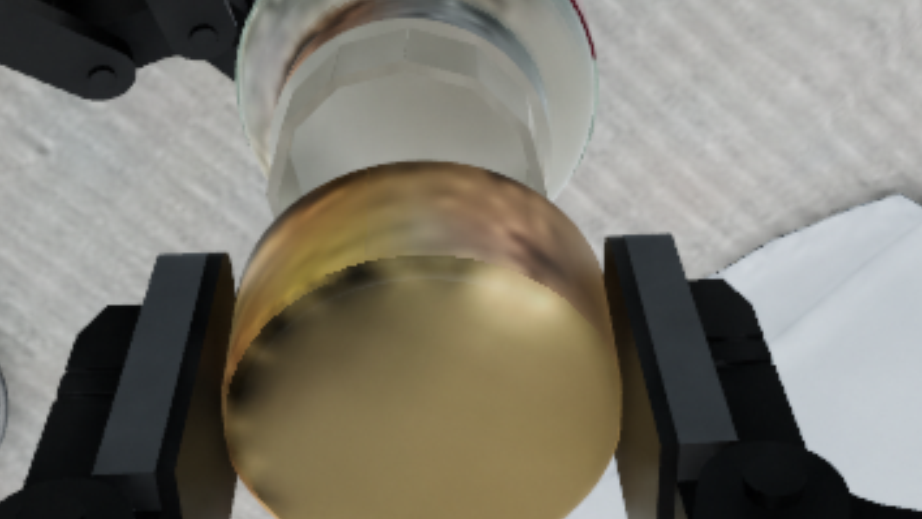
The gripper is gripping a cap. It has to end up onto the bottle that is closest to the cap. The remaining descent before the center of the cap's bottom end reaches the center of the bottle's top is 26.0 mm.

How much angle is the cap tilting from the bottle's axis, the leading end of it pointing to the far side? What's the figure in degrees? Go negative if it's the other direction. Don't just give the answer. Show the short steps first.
If it were straight, the cap would be seen about 28° from end-on
It's seen about 36° from end-on
Its back end leans 36 - 28 = 8° to the far side, so its leading end points to the near side
So: -8
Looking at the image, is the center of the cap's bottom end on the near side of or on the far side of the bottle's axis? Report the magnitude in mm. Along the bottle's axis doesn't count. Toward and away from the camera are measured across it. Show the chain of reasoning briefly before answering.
Leading end at (424, 319), bottle at (406, 193)
Gap along the axis ≈ 26.0 mm
Pushed straight on, it lands at (429, 221)
Its miss has a component of 25.9 px to the far side
Scale that way ≈ 7.3 px/mm
Offset = 25.9 / 7.3 = 3.5 mm
So: Far side, 3.5 mm
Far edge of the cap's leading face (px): (412, 459)
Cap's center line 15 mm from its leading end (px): (424, 406)
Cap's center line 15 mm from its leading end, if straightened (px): (420, 389)
